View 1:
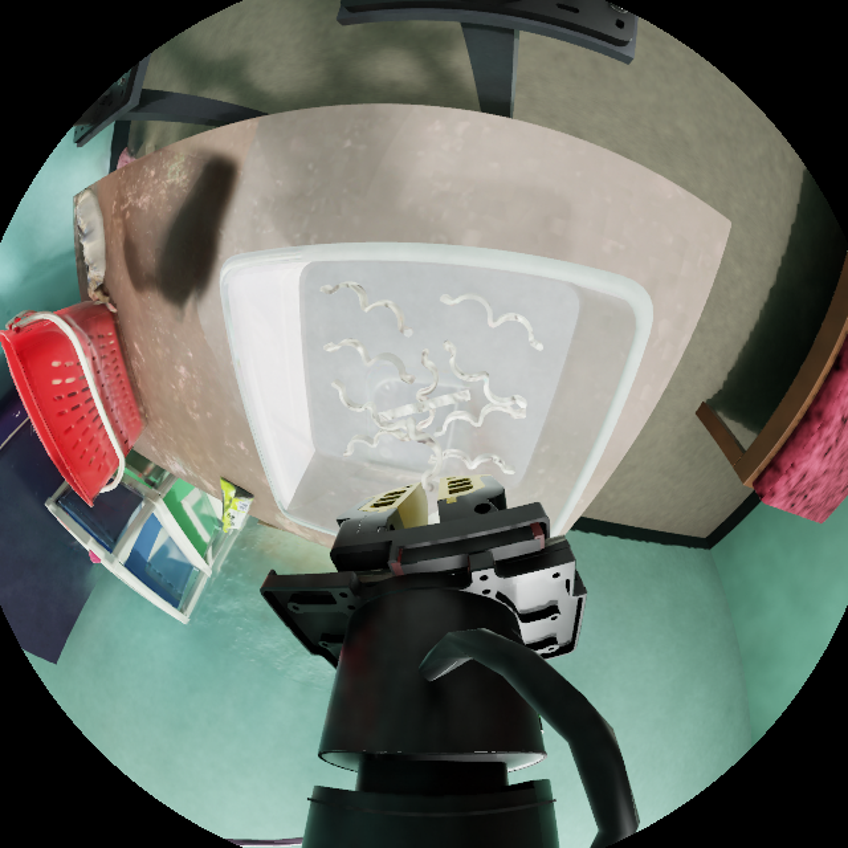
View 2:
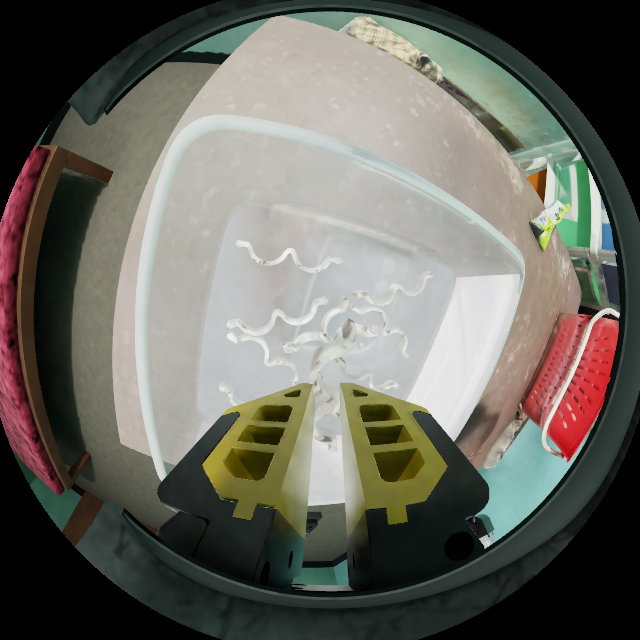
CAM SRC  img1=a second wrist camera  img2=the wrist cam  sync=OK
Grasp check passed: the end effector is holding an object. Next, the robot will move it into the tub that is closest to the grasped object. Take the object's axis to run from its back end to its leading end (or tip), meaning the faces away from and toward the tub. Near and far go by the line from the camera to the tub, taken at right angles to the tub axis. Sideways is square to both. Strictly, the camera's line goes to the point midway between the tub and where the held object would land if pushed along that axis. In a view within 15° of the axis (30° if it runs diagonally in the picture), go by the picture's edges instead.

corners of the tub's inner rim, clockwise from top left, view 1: (217, 271), (643, 300), (528, 573), (285, 518)

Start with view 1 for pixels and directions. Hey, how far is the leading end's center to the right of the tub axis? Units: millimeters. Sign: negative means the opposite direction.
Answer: 25.3

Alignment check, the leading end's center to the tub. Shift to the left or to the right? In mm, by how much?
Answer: 25.3 mm left
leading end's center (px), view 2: (326, 394)
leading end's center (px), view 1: (432, 476)
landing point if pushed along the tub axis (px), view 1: (435, 466)

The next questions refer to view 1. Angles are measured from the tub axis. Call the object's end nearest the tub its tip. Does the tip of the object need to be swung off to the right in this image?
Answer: Yes.

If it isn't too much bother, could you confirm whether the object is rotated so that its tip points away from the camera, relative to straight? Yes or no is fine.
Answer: Yes
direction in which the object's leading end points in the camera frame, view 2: [0.01, -0.45, 0.89]
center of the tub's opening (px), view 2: (363, 395)
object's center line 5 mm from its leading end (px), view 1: (432, 481)
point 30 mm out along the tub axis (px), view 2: (387, 432)
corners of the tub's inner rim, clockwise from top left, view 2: (188, 123), (526, 263), (422, 483), (170, 487)
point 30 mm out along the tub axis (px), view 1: (379, 487)
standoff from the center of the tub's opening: 9.3 mm
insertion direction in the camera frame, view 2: [-0.21, -0.29, 0.93]
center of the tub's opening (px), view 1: (395, 452)
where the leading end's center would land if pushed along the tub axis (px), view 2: (322, 383)

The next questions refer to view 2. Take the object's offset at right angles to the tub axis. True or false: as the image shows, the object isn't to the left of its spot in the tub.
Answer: False

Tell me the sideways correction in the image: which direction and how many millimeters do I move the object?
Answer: Right, 15.7 mm
